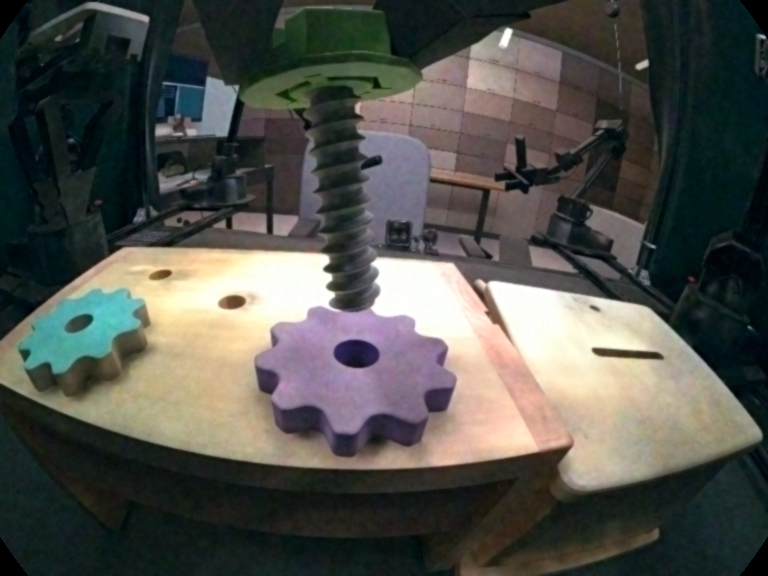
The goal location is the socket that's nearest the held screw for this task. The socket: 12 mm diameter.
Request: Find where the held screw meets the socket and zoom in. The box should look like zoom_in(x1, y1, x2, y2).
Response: zoom_in(170, 0, 610, 440)
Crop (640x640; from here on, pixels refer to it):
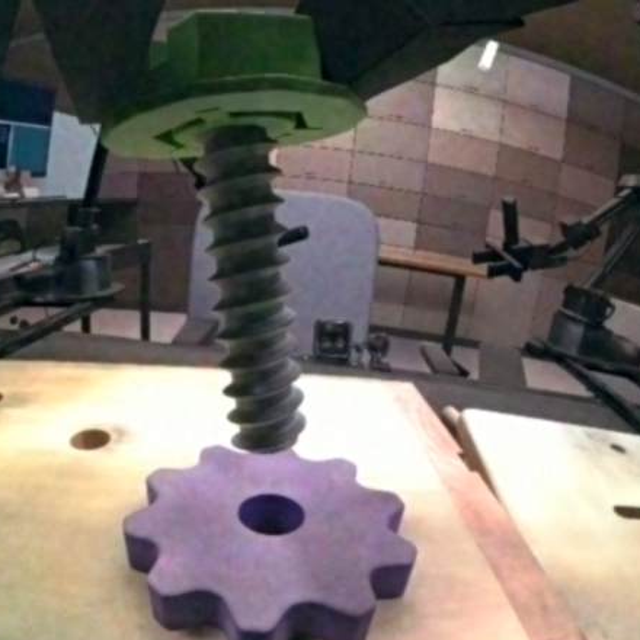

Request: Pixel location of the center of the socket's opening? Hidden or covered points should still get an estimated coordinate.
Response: [271, 513]

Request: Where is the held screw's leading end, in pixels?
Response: [266, 443]

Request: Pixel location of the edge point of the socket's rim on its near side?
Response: [270, 534]

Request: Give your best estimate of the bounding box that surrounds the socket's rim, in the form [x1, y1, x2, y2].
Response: [238, 493, 304, 534]

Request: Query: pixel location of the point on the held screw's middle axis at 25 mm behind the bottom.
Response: [245, 278]

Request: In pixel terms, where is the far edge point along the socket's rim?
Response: [272, 493]

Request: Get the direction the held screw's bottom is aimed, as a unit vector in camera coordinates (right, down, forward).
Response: [0.08, 0.92, 0.39]

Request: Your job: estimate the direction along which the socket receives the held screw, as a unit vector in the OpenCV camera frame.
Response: [-0.11, 0.89, 0.43]

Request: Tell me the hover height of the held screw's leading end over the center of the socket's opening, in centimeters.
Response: 1.7

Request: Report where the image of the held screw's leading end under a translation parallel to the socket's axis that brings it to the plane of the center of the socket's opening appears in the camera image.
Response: [260, 526]

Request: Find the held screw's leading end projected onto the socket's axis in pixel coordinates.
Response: [277, 431]

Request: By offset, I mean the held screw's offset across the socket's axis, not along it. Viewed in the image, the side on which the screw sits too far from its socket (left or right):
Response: Left

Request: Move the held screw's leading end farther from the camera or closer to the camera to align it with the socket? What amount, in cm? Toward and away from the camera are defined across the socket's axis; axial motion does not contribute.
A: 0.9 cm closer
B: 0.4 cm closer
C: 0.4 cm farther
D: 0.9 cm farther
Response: C

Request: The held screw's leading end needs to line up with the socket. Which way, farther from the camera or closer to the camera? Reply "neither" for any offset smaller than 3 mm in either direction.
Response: farther

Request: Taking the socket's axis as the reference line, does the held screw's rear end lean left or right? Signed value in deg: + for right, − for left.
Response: -11

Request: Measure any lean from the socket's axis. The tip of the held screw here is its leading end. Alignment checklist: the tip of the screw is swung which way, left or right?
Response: right

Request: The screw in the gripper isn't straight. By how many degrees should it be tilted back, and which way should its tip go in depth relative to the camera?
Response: 3°, tip away from the camera

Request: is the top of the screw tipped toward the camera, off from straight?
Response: no
